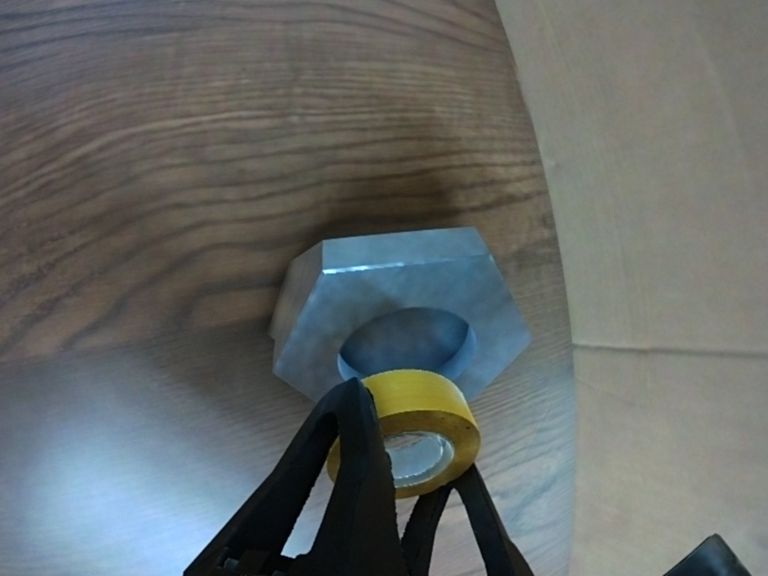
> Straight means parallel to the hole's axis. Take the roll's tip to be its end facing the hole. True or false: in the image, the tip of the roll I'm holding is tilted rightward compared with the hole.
False
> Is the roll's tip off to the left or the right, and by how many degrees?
The left, 4°
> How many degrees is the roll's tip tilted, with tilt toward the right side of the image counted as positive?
-4°
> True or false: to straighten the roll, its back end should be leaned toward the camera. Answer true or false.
false
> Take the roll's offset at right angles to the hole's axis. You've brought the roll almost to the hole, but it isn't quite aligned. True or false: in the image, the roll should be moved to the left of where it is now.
False
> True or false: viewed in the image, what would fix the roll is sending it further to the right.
True
